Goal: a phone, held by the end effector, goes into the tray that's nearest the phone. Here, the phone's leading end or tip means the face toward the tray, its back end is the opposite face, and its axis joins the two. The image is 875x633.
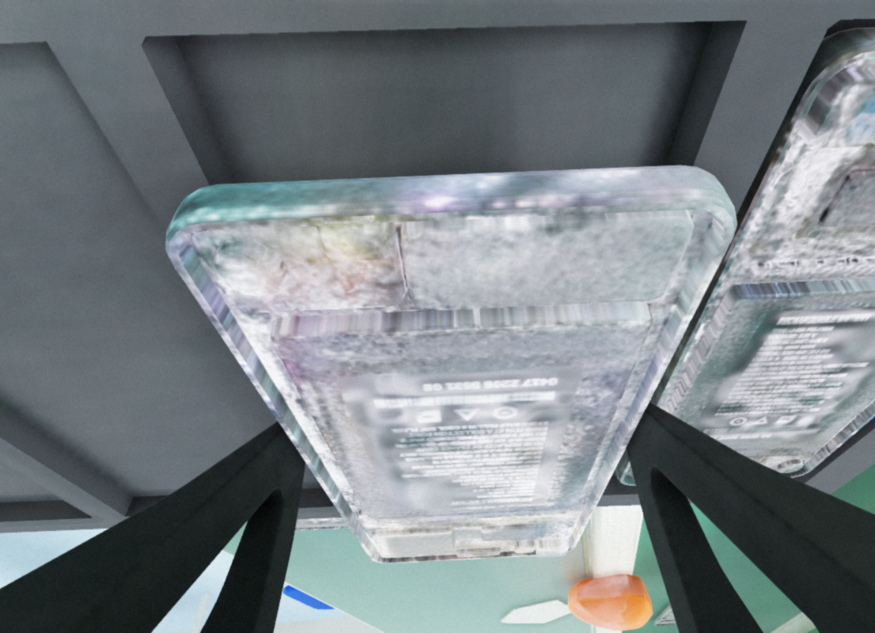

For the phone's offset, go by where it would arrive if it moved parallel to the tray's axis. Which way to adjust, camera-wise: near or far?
Near.
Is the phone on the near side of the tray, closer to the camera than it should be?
No
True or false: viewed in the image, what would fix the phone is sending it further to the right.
False
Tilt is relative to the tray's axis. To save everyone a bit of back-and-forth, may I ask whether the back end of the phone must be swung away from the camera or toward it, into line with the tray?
Toward
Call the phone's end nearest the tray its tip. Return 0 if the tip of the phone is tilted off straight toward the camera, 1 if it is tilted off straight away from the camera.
0
